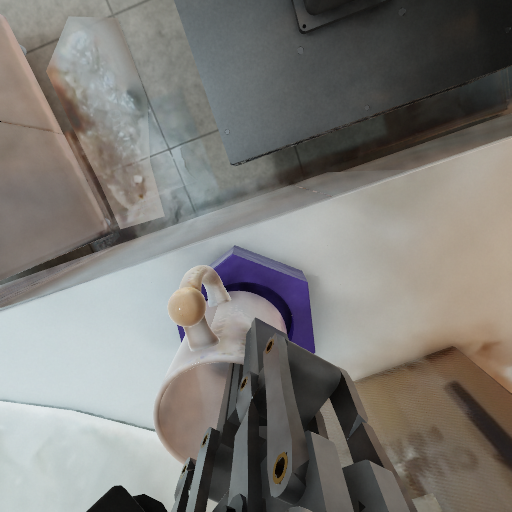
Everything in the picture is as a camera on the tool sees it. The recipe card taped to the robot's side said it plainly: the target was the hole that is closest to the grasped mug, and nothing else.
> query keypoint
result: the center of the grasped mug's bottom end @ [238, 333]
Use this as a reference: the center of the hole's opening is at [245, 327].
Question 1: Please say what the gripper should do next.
Shift the grasped mug 5.0 mm right and 3.4 mm toward the camera. Then guide it straight in.
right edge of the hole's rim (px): [293, 332]
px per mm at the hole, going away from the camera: 1.0
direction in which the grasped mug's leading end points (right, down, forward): [0.02, -0.26, 0.97]
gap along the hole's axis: 4.7 mm
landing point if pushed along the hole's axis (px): [239, 330]
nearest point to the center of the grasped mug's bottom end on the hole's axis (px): [245, 330]
